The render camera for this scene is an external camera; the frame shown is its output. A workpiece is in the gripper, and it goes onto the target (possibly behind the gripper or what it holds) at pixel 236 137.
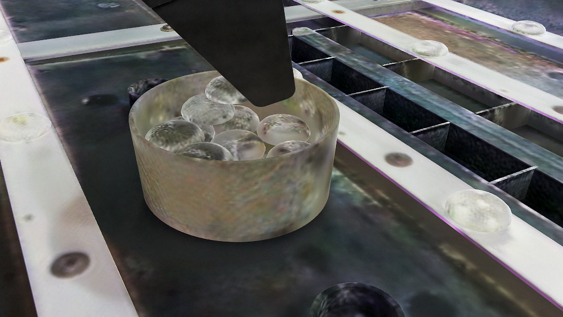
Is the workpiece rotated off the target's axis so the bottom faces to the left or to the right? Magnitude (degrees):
right, 2 degrees

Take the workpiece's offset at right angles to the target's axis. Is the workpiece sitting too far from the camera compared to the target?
Yes

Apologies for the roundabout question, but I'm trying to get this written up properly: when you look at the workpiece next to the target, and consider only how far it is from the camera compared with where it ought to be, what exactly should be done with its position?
Move it closer to the camera

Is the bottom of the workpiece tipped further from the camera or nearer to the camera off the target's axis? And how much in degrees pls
nearer, 4 degrees

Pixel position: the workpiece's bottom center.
(235, 93)

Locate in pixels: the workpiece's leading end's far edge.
(234, 83)

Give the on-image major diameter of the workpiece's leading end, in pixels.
59 px

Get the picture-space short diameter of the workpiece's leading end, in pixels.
21 px

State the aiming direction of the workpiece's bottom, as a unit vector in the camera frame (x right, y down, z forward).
[0.01, 0.89, 0.46]

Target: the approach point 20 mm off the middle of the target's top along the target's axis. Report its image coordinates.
(234, 67)

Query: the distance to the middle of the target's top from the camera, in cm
14.6 cm

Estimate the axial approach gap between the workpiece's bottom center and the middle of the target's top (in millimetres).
11 mm

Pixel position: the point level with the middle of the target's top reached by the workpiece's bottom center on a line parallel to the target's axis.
(236, 130)
